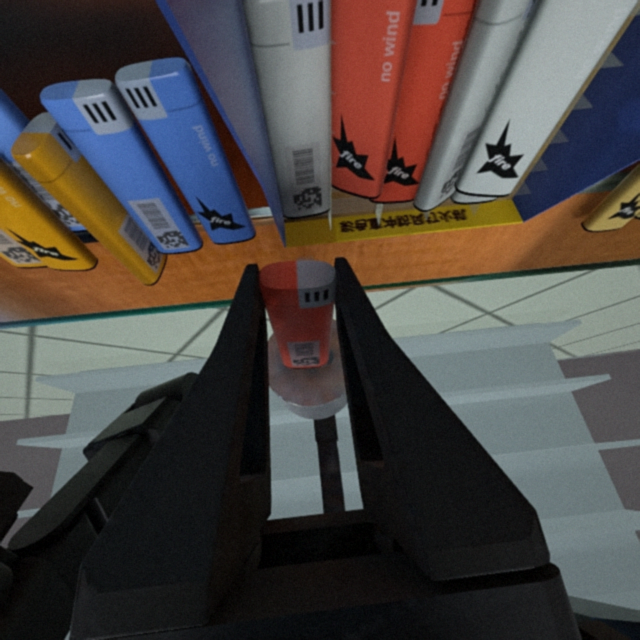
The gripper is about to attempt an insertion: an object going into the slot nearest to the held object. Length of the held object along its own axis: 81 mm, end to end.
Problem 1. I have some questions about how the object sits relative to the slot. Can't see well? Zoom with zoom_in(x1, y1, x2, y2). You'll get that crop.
zoom_in(230, 230, 390, 390)
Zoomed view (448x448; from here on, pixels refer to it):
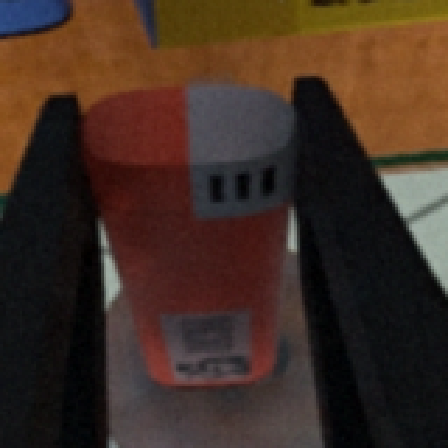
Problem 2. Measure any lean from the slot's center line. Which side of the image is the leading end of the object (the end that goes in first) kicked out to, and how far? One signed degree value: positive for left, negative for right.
3°
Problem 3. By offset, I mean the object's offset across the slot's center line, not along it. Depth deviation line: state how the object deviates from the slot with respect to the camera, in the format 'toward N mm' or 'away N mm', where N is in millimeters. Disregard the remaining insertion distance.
toward 2.0 mm
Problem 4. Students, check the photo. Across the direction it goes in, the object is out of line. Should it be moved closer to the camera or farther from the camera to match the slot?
Farther
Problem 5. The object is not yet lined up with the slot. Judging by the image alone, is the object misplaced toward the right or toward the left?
Toward the left
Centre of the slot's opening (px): [226, 356]
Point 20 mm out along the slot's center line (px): [217, 321]
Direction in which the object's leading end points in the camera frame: [-0.01, 0.44, 0.90]
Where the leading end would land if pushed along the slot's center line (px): [214, 369]
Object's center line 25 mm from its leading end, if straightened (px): [198, 313]
